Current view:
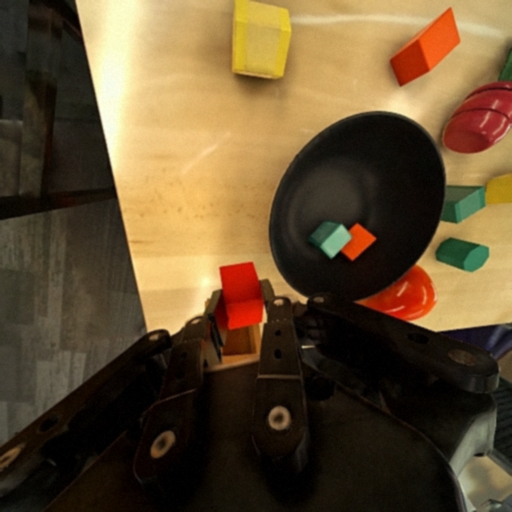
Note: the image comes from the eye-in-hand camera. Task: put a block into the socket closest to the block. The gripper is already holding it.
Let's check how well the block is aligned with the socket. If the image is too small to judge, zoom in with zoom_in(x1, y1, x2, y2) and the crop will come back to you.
zoom_in(180, 260, 320, 400)
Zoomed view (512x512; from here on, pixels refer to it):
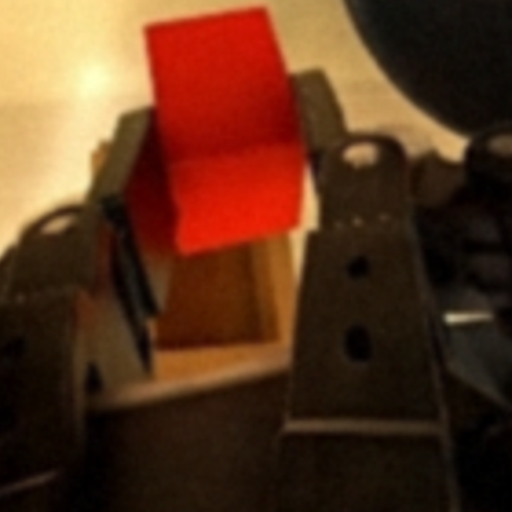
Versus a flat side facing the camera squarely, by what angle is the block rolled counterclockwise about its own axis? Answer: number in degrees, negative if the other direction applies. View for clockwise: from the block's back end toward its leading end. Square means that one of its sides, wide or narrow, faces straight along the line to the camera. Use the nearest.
8
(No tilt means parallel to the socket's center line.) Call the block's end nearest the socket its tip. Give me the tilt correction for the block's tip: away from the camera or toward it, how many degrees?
Toward the camera, 5°
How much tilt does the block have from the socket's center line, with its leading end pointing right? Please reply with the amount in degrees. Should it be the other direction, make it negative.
8
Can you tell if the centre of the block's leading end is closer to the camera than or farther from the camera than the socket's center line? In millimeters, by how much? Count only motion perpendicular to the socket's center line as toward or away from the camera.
farther, 11 mm
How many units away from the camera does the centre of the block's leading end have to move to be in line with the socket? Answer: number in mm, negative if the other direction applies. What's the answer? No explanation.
-11
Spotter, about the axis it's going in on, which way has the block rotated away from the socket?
Counterclockwise
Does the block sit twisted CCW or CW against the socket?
It sits twisted 6° CCW.
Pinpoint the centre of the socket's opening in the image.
(212, 266)
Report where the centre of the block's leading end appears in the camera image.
(225, 170)
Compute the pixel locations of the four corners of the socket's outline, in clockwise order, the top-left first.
(152, 200), (260, 196), (281, 342), (154, 352)
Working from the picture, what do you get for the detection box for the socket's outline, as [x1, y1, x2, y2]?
[152, 196, 281, 352]
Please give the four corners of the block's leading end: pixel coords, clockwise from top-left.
(158, 118), (264, 98), (301, 229), (179, 257)
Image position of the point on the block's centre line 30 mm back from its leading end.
(221, 95)
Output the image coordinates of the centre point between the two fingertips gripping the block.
(233, 136)
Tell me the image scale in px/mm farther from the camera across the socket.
3.8
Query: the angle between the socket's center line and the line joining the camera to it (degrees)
27°
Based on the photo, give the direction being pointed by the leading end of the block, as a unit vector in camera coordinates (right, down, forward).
[-0.03, 0.70, 0.71]
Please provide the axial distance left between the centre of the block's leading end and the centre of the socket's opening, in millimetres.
26 mm
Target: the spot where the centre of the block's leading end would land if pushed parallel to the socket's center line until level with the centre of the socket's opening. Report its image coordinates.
(213, 227)
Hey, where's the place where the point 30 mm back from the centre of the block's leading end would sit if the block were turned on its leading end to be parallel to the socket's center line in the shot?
(242, 89)
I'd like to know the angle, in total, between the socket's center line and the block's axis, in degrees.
9°
